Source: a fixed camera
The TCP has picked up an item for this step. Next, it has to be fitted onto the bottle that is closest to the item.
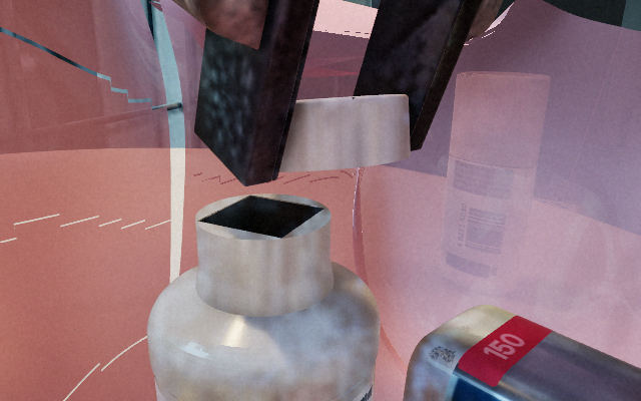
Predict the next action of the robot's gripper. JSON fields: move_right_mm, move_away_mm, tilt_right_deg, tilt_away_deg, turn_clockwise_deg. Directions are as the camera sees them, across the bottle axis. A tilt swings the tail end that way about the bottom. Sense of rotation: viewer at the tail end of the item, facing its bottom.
{"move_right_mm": -13.4, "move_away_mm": -2.9, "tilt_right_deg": 4, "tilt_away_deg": -8, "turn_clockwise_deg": 0}
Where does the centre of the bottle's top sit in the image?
(264, 213)
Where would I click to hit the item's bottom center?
(323, 159)
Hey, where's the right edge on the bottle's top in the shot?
(331, 213)
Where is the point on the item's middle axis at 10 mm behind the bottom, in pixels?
(320, 114)
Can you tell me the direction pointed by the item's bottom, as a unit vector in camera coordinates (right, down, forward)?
[0.07, 0.98, 0.18]
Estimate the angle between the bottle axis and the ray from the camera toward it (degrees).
70°
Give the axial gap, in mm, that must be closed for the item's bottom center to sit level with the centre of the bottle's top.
11.8 mm
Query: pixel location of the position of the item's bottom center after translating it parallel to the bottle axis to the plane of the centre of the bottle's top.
(322, 209)
